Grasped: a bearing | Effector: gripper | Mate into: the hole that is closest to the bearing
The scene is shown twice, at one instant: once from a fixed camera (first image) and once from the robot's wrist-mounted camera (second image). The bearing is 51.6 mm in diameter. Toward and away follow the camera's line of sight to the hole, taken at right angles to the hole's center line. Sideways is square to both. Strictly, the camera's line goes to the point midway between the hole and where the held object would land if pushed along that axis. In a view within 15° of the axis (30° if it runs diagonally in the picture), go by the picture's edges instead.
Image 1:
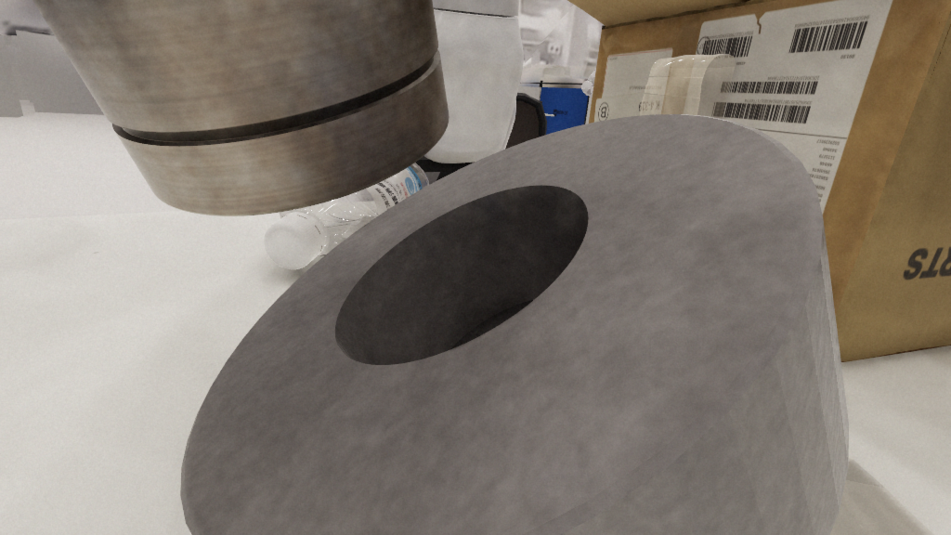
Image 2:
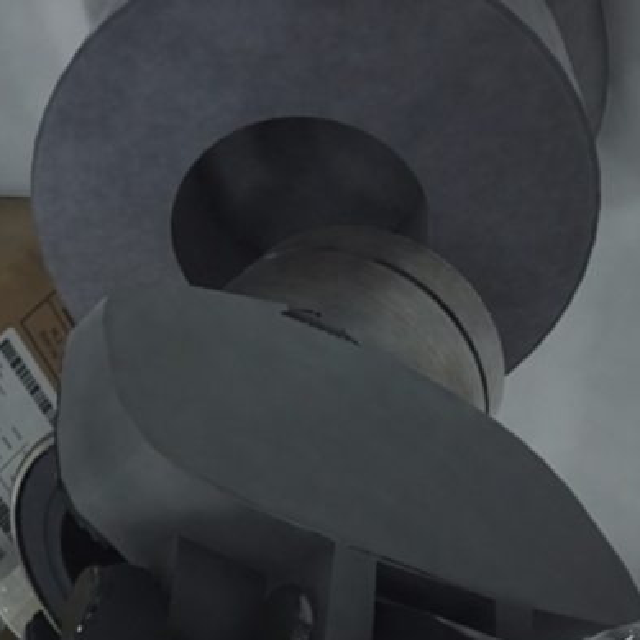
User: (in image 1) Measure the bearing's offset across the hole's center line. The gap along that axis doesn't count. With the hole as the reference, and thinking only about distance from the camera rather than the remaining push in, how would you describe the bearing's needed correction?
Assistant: Closer to the camera
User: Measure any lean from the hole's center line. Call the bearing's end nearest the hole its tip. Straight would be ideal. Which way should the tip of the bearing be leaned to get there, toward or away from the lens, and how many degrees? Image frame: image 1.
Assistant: Toward the lens, 16°
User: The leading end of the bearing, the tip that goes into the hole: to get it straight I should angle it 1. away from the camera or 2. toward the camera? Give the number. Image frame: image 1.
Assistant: 2
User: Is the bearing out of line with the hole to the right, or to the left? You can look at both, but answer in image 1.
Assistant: left
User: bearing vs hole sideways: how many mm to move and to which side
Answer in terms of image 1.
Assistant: 10.9 mm, right
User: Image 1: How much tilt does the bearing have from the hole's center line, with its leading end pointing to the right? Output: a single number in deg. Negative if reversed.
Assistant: -15
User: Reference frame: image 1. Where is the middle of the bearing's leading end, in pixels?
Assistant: (308, 138)
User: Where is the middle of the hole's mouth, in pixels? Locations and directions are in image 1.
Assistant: (454, 260)
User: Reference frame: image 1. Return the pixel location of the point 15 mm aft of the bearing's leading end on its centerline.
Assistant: (276, 50)
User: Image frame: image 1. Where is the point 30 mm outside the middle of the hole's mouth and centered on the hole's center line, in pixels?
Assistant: (370, 117)
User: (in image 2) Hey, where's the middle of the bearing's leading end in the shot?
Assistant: (359, 358)
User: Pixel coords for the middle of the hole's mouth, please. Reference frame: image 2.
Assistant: (297, 238)
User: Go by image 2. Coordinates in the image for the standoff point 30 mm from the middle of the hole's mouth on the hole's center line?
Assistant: (284, 325)
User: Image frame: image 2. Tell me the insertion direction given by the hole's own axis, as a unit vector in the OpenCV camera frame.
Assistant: [0.19, -0.65, 0.73]
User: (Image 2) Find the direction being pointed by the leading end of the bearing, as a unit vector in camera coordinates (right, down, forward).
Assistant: [0.52, -0.47, 0.71]
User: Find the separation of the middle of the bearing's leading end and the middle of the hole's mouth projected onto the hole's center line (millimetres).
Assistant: 31.2
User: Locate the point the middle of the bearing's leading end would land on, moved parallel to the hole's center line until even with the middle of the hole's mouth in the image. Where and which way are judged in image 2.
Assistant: (364, 264)
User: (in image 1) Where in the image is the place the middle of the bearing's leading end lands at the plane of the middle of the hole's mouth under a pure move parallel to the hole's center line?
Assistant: (397, 271)
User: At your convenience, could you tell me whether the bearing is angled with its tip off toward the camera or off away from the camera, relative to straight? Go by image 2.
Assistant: Away
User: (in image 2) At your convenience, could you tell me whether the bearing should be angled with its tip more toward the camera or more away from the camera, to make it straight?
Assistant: Toward
